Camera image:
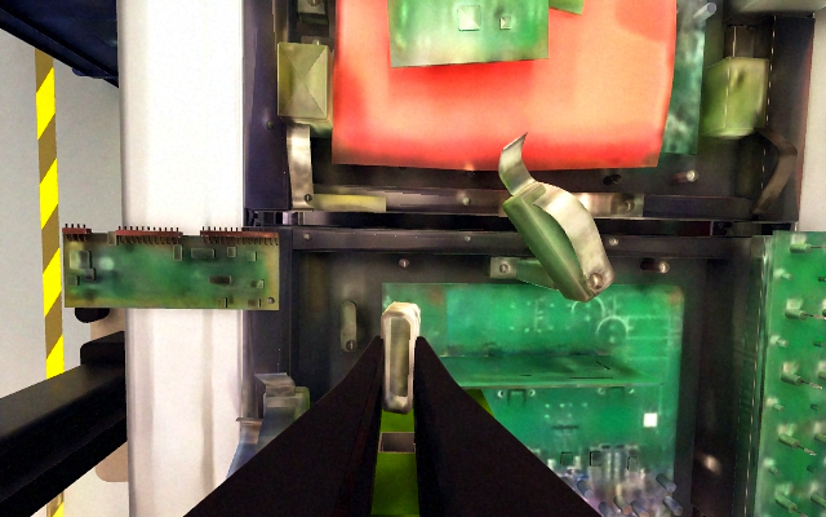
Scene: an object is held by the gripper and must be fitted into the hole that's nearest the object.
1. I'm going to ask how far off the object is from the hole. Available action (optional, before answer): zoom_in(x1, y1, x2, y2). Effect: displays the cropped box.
zoom_in(270, 257, 530, 517)
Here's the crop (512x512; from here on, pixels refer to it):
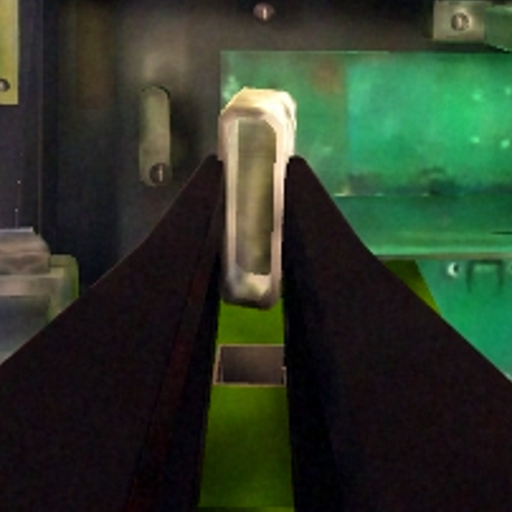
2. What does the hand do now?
Swing the object's tail end 9 deg away from the camera, pivoting on its leading end. Twist it 11 deg counterclockwise, as seen from its tail end. Shift the object 0.0042 m away from the camera. Then push it straight in.
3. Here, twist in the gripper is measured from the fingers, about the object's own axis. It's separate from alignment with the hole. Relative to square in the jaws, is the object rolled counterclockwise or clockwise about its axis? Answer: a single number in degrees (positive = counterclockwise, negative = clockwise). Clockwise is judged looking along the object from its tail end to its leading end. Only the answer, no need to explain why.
-13
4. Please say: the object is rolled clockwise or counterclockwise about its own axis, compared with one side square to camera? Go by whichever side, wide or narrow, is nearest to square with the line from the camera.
Clockwise
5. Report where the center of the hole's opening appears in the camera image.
[252, 363]
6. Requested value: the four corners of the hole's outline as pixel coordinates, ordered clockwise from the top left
[221, 345], [285, 346], [286, 384], [216, 383]
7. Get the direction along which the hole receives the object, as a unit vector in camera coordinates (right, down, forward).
[-0.02, 1.00, 0.05]
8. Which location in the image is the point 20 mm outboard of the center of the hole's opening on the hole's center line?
[254, 258]
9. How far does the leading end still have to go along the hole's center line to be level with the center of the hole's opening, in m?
0.0163 m
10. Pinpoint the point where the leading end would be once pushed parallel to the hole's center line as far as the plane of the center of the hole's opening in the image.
[251, 378]
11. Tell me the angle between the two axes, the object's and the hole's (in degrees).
9 deg
